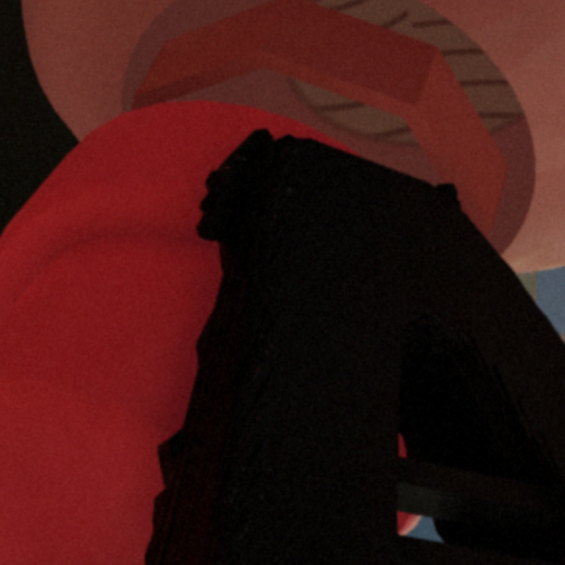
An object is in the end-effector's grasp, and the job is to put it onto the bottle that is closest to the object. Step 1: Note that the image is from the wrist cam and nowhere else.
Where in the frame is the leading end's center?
[248, 306]
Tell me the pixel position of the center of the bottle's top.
[289, 214]
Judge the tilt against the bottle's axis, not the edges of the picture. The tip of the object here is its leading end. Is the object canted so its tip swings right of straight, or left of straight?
Right
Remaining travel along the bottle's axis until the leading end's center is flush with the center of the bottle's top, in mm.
6.4 mm
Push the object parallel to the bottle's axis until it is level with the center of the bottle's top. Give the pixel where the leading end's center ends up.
[271, 252]
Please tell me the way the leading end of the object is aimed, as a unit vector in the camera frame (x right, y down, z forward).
[0.45, -0.50, 0.74]
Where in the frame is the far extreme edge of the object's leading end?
[187, 450]
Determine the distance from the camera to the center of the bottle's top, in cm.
12.1 cm
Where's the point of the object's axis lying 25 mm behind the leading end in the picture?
[102, 534]
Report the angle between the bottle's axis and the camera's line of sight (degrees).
43°
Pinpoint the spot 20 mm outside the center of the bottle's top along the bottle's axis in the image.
[212, 398]
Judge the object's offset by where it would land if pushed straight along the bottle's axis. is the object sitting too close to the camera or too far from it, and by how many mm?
too far from the camera, 4.6 mm
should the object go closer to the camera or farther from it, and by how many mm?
closer to the camera, 4.6 mm
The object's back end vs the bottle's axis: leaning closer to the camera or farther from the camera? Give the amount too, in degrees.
Closer, 3°
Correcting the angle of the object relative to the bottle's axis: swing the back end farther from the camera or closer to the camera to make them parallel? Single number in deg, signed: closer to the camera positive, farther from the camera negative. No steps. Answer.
-3
